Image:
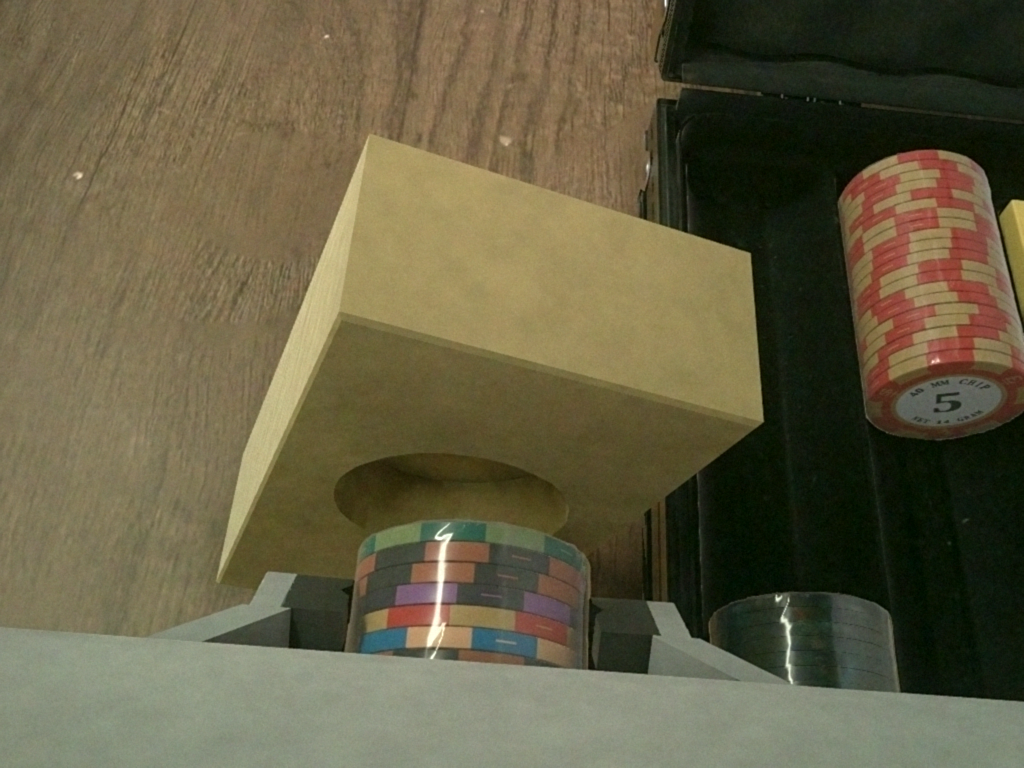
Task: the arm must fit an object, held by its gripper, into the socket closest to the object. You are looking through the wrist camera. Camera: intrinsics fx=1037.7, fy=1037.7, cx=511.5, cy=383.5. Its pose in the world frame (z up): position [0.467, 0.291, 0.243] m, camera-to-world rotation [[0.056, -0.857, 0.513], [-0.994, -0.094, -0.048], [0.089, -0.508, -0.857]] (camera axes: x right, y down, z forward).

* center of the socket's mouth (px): (451, 507)

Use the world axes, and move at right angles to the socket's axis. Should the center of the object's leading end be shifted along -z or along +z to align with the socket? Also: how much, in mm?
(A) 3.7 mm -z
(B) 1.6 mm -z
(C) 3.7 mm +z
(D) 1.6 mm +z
D
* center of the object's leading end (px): (474, 558)

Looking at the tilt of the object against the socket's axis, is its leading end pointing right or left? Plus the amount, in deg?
0°

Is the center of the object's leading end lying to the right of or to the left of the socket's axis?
right

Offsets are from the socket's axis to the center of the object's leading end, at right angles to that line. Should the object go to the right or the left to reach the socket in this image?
The left
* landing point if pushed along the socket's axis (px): (478, 513)

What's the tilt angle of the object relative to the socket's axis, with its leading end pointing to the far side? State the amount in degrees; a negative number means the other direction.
-2

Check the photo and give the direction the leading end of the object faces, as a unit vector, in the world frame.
[1.00, 0.00, 0.04]
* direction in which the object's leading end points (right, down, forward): [0.06, -0.88, 0.48]

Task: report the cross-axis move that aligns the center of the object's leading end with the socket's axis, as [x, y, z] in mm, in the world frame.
[0.0, 4.8, 1.6]
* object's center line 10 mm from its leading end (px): (470, 614)
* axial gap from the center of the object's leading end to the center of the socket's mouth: 8.7 mm
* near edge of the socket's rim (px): (455, 454)

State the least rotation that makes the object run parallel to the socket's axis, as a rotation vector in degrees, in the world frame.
[0, 2, 0]
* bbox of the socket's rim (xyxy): [334, 453, 568, 552]

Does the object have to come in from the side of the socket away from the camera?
Yes

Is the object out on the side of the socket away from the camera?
Yes
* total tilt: 2°
